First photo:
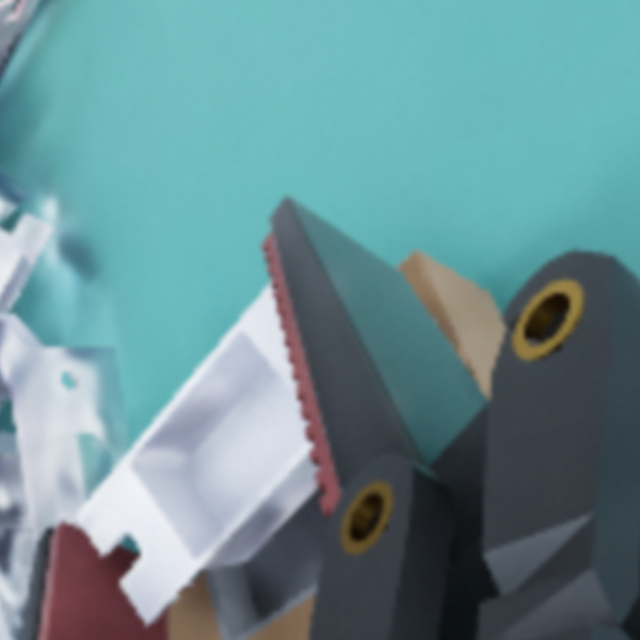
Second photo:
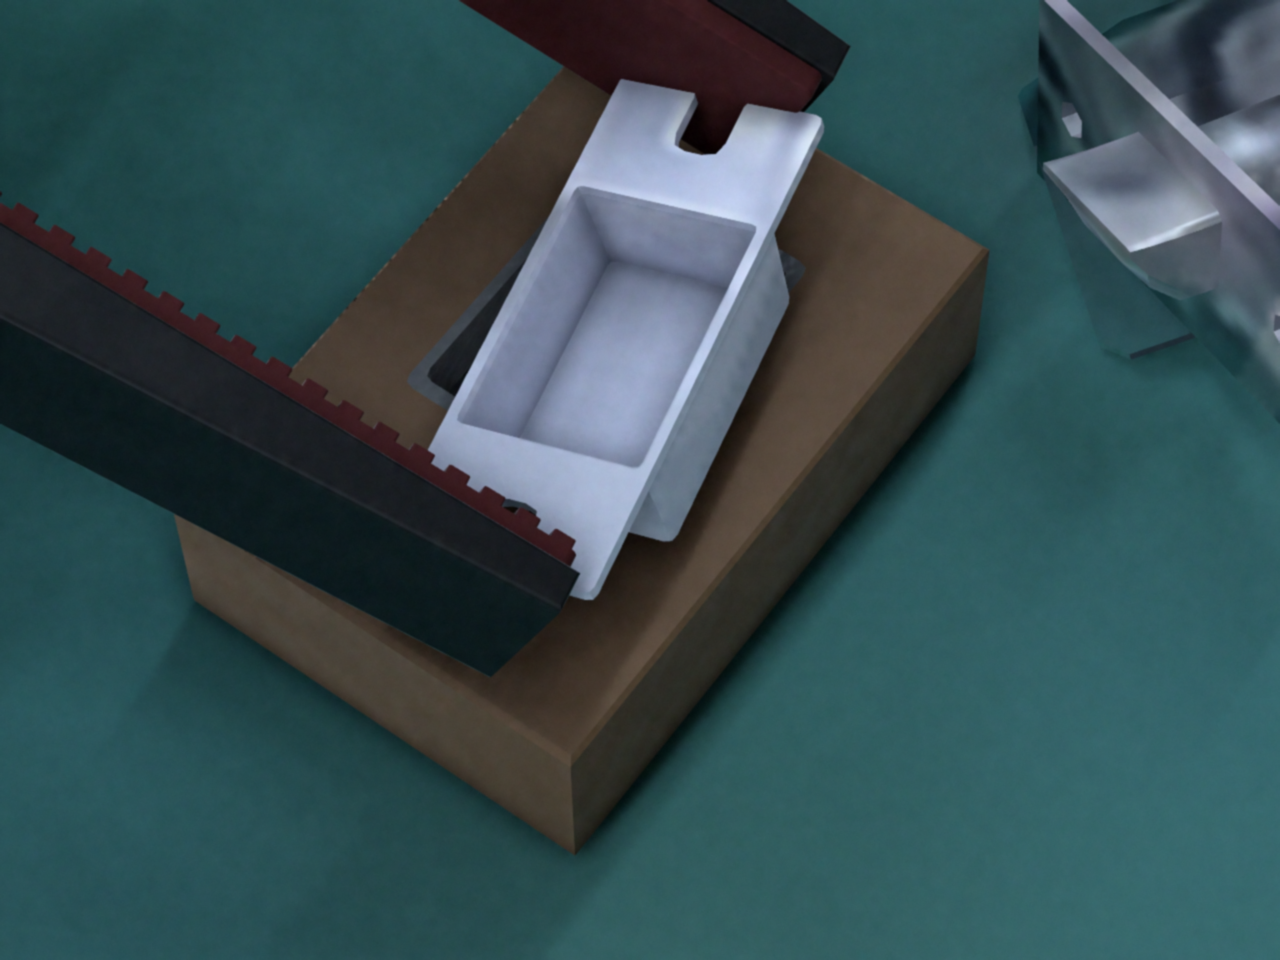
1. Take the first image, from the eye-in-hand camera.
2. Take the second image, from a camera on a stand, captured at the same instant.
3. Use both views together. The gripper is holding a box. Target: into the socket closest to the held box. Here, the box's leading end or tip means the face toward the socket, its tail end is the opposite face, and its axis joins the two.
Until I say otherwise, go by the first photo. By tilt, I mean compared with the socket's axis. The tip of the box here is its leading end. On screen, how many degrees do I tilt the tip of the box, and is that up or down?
6°, down
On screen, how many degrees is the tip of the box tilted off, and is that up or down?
6°, up
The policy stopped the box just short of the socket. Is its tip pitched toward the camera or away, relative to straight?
Its tip is pitched away from the camera.
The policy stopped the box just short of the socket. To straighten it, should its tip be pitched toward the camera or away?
Its tip should be pitched toward the camera.
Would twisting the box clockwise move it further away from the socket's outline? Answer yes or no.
No
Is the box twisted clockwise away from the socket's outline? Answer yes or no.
No
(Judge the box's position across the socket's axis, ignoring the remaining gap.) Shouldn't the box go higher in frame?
No
